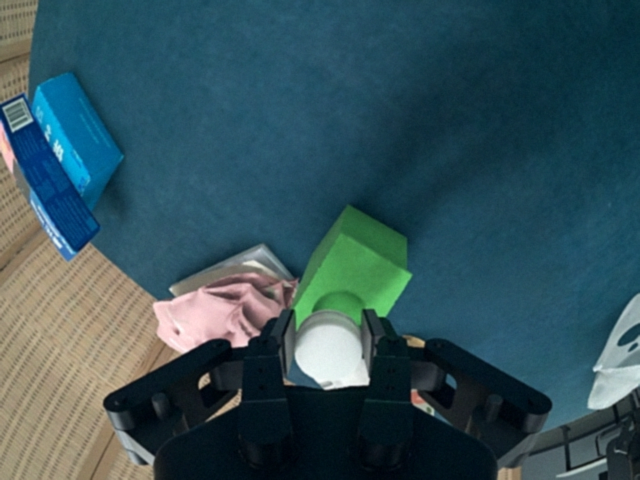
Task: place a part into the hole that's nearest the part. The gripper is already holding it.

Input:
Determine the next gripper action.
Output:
Shift the part 7.8 mm right and 1.5 mm toward the camera. Then guide it straight in.

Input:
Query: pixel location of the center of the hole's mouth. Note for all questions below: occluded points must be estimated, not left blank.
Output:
[339, 316]

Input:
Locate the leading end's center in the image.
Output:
[328, 339]

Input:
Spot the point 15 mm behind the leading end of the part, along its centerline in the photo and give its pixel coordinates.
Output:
[328, 351]

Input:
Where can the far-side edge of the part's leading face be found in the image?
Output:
[330, 366]

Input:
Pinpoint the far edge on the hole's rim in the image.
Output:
[340, 342]

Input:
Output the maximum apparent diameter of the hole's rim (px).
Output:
57 px

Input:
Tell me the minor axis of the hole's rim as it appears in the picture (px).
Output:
52 px

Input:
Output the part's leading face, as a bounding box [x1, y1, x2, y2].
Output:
[296, 309, 360, 366]

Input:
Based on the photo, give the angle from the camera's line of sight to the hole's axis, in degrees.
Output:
22°

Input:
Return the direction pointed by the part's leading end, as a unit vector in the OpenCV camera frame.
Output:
[0.03, -0.09, 1.00]

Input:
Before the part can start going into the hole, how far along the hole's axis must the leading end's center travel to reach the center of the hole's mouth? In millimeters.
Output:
31.4 mm

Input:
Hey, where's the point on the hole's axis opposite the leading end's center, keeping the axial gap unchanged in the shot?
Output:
[341, 336]

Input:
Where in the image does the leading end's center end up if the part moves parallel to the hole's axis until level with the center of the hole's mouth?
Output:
[328, 319]

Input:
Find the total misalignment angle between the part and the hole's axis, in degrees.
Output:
0°
